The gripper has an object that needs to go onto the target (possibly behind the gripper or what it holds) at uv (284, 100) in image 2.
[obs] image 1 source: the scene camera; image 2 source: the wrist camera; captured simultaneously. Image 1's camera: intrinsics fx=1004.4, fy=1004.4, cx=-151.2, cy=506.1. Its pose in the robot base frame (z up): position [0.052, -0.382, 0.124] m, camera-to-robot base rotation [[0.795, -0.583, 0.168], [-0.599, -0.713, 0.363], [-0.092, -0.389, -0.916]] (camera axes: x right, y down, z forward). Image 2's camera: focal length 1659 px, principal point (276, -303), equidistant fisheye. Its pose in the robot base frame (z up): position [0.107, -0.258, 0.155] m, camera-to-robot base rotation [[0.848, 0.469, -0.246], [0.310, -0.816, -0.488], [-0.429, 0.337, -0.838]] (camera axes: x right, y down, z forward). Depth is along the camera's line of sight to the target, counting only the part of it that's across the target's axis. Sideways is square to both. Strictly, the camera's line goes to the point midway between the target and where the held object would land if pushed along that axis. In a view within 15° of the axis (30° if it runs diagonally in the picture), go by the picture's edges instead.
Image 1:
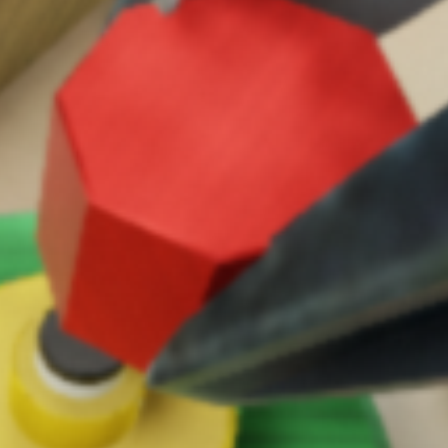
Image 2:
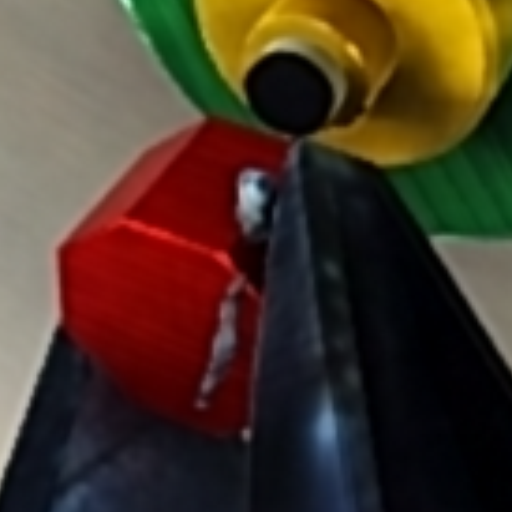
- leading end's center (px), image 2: (257, 222)
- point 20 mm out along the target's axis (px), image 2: (171, 237)
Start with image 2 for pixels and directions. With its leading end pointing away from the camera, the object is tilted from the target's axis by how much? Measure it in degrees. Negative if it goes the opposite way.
-1
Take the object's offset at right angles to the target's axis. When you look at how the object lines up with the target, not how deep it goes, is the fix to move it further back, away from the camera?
No
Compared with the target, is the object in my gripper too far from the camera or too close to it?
It's too far from the camera.
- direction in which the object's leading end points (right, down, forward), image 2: [0.43, -0.35, 0.83]
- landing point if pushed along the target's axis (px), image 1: (155, 337)
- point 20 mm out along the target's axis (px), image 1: (126, 166)
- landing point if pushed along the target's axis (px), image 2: (310, 153)
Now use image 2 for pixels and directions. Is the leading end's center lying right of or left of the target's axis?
right
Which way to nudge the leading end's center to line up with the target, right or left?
left
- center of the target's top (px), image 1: (87, 334)
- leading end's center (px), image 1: (182, 261)
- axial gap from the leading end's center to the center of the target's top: 0.010 m
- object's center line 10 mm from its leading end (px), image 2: (200, 297)
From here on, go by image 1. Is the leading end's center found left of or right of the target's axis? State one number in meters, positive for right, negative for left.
+0.005
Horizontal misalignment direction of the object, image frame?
right
